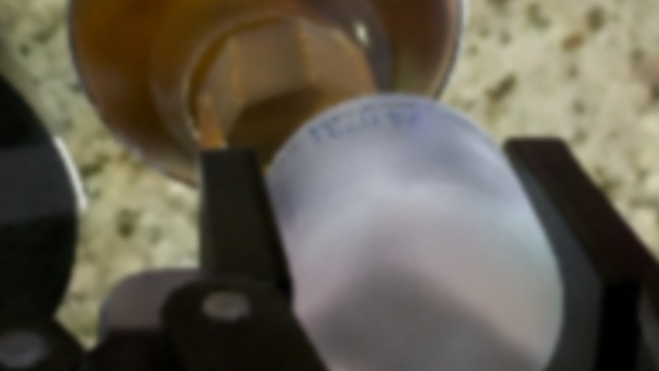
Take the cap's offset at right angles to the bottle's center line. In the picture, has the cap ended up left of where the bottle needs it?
No

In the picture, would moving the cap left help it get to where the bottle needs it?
Yes

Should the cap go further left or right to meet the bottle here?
left
